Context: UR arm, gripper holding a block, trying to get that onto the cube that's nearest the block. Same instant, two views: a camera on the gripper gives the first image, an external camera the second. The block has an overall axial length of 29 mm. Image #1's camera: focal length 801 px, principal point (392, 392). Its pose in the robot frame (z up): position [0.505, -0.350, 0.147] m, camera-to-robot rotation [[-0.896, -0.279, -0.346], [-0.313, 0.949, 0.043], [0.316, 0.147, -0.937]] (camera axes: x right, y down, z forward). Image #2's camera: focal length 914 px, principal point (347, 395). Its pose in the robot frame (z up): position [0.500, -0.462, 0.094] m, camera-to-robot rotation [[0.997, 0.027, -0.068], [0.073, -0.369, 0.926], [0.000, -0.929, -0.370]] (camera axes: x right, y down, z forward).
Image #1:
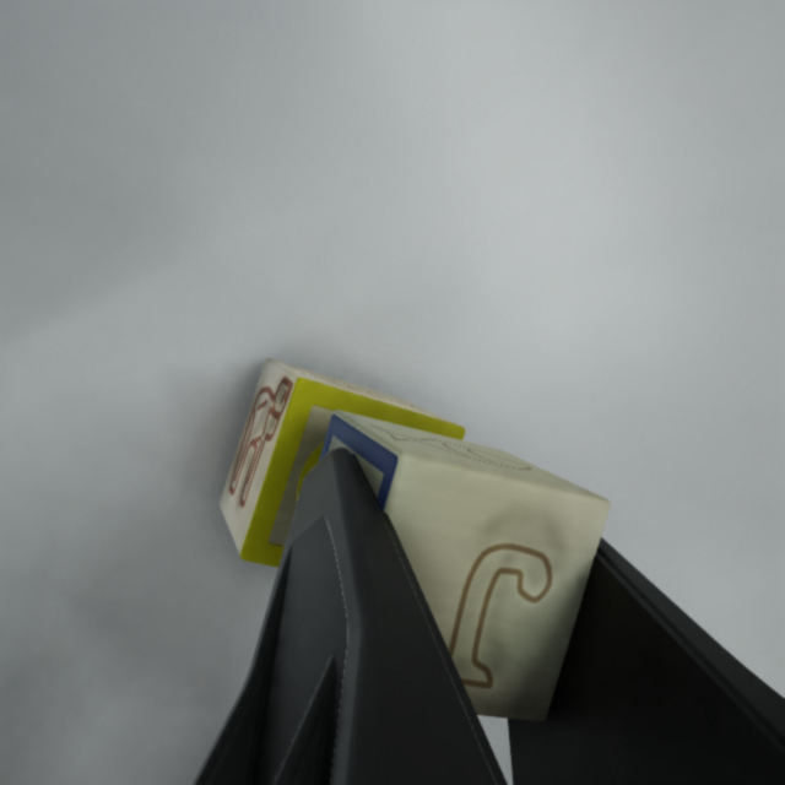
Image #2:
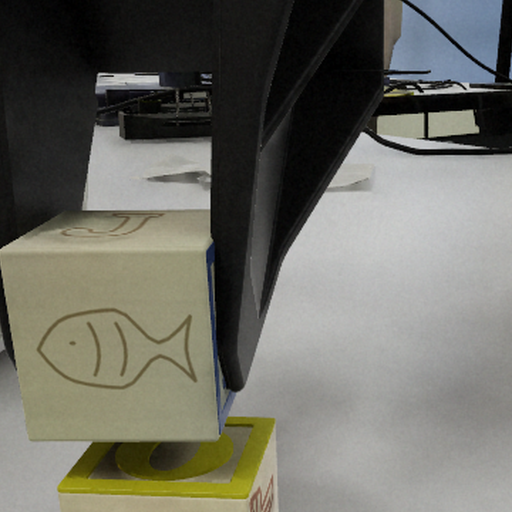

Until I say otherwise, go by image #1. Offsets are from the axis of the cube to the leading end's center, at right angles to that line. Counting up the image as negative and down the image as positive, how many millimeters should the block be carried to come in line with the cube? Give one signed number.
-3.2 mm
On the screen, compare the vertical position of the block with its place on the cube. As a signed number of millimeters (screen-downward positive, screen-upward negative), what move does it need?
-3.2 mm
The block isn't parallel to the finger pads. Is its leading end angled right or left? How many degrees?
0 degrees
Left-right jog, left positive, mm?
4.0 mm
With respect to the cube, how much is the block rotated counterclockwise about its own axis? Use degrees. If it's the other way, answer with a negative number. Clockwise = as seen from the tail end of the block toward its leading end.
+2
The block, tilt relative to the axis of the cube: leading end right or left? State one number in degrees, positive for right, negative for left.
-1
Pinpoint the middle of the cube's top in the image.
(357, 491)
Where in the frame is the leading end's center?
(395, 522)
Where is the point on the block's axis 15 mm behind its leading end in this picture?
(433, 555)
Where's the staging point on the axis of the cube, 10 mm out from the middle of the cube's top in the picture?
(376, 509)
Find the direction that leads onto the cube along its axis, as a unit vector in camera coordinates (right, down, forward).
[-0.32, -0.15, 0.94]
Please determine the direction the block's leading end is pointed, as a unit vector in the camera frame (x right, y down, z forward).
[-0.33, -0.15, 0.93]
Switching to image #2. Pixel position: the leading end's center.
(145, 405)
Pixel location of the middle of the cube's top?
(175, 449)
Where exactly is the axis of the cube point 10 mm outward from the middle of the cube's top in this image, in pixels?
(170, 392)
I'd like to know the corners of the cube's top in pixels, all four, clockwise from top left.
(114, 412), (276, 417), (248, 494), (54, 487)
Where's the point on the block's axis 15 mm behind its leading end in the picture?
(136, 317)
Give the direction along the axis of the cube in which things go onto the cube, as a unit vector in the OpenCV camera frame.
[0.00, 0.93, 0.37]
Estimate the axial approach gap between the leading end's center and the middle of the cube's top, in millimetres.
6.9
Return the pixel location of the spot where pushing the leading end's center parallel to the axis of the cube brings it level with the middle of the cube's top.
(149, 444)
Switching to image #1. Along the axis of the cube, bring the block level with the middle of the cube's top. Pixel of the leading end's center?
(381, 509)
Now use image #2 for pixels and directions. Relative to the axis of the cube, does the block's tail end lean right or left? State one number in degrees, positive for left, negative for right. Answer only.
+1
